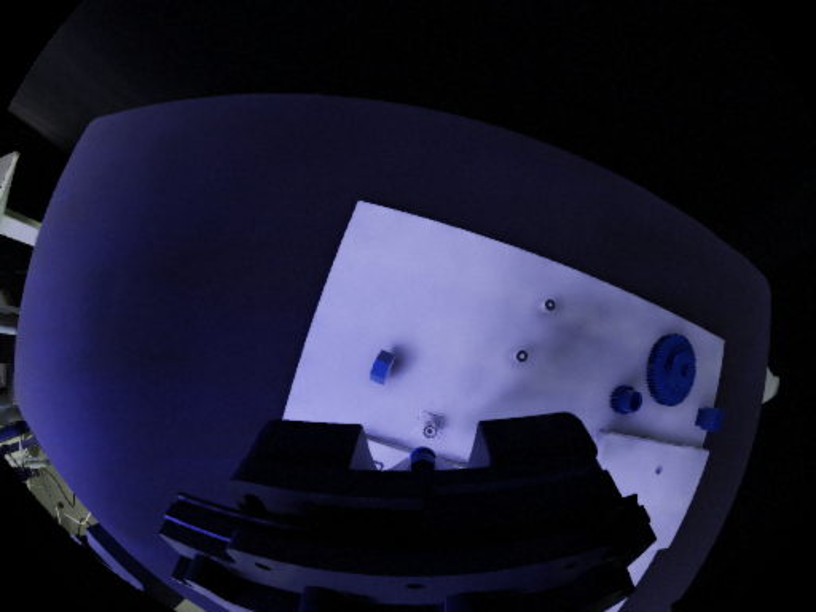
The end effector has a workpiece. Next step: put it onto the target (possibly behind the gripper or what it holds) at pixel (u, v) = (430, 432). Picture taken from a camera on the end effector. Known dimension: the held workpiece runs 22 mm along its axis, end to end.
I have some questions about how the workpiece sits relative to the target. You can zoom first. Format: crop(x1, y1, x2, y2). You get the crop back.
crop(320, 360, 480, 520)
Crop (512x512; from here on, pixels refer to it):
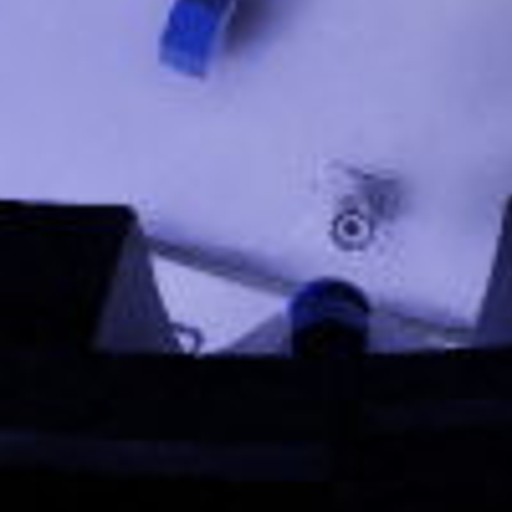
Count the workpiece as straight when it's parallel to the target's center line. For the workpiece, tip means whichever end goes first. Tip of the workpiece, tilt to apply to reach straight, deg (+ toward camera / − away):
-10°
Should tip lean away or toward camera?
away
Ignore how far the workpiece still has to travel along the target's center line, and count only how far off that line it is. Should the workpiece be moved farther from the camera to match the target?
No
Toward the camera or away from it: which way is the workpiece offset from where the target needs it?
Away
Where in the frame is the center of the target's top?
[352, 231]
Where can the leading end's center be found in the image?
[329, 312]
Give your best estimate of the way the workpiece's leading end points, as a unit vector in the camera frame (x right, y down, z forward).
[0.03, -0.02, 1.00]
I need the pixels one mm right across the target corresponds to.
5.1
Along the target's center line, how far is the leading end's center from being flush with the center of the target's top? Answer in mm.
Can't tell exactly at this size: roughly 23 to 44 mm. A closer look would settle it.
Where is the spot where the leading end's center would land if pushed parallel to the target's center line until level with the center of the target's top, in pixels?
[328, 268]
